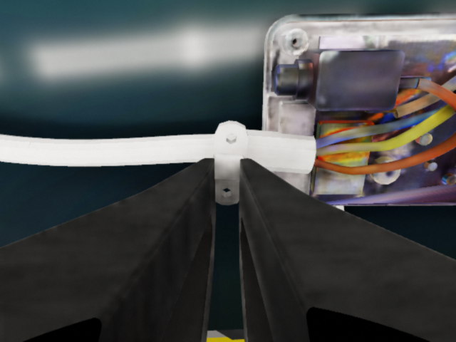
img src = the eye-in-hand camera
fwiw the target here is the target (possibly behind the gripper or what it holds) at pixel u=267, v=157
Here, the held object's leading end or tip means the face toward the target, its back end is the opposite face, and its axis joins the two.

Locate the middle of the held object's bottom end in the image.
[229, 162]

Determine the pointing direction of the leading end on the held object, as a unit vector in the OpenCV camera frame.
[0.02, -0.38, 0.93]

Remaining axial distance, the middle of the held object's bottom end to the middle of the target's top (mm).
10.2 mm

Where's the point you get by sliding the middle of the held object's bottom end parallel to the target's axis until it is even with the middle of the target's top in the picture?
[229, 148]

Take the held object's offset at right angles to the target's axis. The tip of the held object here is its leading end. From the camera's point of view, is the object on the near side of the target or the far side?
The near side.

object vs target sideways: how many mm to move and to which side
10.2 mm, right

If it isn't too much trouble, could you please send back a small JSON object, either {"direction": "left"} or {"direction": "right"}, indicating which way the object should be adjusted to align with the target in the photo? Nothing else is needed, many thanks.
{"direction": "right"}

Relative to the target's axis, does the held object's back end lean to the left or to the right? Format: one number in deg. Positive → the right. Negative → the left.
0
